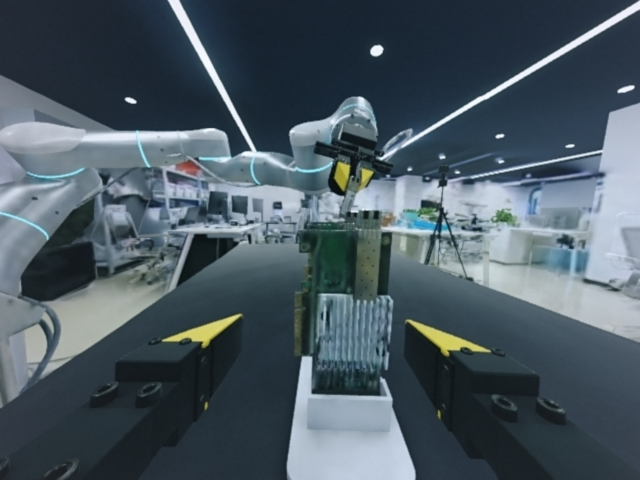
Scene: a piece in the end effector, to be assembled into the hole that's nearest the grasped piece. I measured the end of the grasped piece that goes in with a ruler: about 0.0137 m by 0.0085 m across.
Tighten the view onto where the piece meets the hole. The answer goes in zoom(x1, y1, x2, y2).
zoom(290, 140, 390, 240)
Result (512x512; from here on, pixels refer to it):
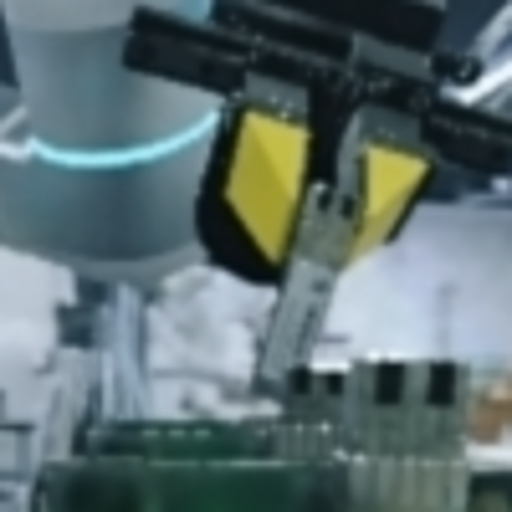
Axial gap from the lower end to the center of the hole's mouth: 4.4 mm
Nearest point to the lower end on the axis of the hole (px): (272, 398)
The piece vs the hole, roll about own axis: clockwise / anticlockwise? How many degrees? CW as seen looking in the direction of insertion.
Unclear from this view: somewhere between 37 deg clockwise and 11 deg anticlockwise. A closer look or another angle would help.
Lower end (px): (270, 398)
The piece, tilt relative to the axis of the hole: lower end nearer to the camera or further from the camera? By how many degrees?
Further, 13 deg
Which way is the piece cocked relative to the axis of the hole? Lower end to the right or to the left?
Left
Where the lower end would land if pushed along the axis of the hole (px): (269, 414)
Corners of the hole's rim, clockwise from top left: (244, 413), (294, 415), (299, 416), (247, 415)
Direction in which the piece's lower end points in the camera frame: [-0.27, 0.90, 0.35]
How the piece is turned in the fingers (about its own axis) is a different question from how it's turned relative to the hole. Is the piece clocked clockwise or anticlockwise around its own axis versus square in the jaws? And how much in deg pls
Can't tell exactly from this view: probably between 31 deg clockwise and 17 deg anticlockwise. A closer look or another angle would help.
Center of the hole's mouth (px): (271, 415)
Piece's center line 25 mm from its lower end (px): (298, 310)
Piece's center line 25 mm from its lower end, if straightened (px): (273, 306)
